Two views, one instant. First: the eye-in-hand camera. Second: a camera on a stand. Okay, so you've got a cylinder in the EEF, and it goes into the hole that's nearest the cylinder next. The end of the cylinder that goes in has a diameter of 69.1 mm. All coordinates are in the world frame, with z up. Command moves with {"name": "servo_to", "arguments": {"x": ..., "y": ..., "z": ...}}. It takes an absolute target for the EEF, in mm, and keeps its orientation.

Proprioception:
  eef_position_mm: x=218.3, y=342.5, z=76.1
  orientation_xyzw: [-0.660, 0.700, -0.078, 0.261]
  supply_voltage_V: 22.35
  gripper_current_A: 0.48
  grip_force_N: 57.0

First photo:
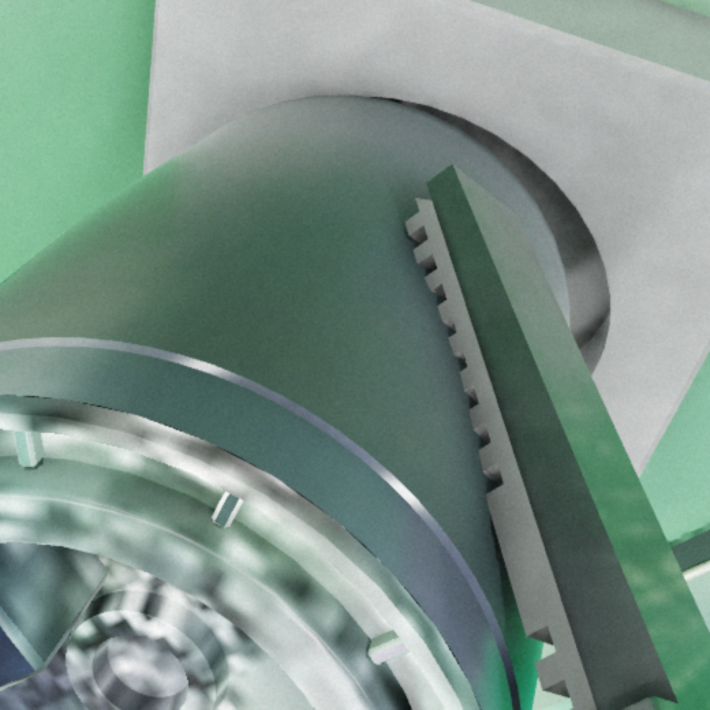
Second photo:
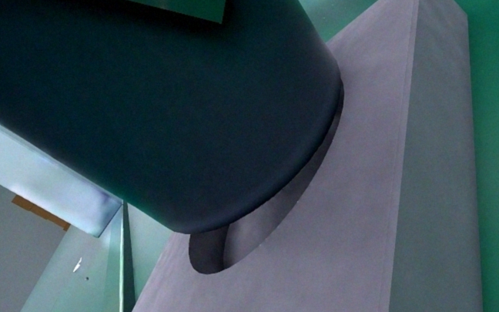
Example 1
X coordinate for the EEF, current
218.3 mm
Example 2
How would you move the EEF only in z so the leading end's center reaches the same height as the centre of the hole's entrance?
{"name": "servo_to", "arguments": {"x": 218.3, "y": 342.5, "z": 66.4}}
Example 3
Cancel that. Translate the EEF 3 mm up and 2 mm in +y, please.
{"name": "servo_to", "arguments": {"x": 218.3, "y": 344.5, "z": 79.1}}
